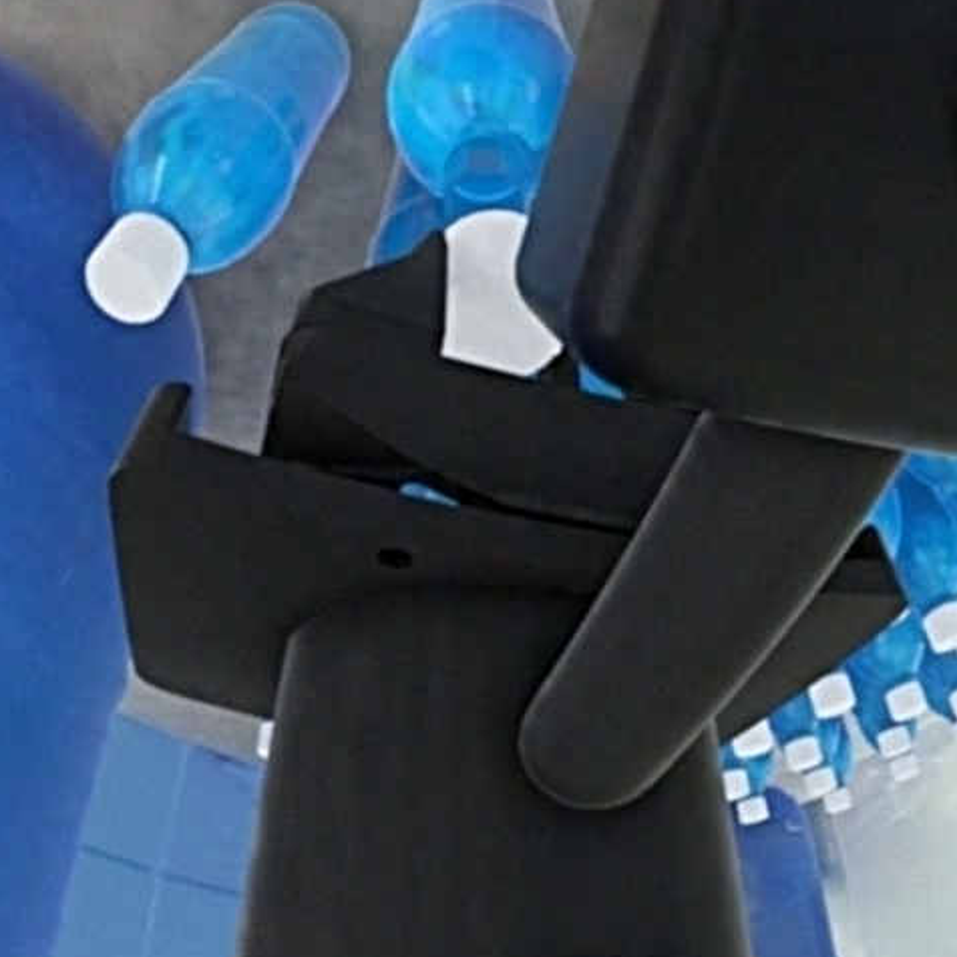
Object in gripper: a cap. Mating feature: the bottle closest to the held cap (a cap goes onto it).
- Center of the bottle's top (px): (484, 206)
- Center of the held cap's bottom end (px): (497, 267)
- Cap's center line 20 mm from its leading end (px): (496, 319)
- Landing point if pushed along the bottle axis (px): (495, 188)
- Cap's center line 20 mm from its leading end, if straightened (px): (498, 318)
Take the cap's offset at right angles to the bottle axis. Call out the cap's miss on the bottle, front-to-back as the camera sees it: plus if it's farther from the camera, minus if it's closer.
-5.8 mm
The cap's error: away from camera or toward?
Toward the camera.
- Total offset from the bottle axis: 6.6 mm
